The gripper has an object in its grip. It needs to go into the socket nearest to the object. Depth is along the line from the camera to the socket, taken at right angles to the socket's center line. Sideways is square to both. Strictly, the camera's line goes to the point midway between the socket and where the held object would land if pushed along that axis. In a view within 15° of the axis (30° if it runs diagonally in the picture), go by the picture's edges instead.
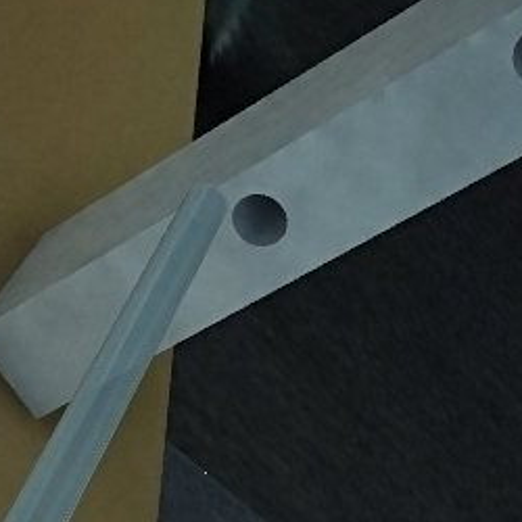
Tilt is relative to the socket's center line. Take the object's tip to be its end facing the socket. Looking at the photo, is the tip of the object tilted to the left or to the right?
To the left.
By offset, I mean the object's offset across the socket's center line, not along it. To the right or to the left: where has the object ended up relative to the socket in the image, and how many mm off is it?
To the left, 7.6 mm
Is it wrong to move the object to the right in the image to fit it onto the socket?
No
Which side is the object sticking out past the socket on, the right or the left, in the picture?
left
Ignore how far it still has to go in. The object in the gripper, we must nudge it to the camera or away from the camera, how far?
Away from the camera, 1.6 mm.
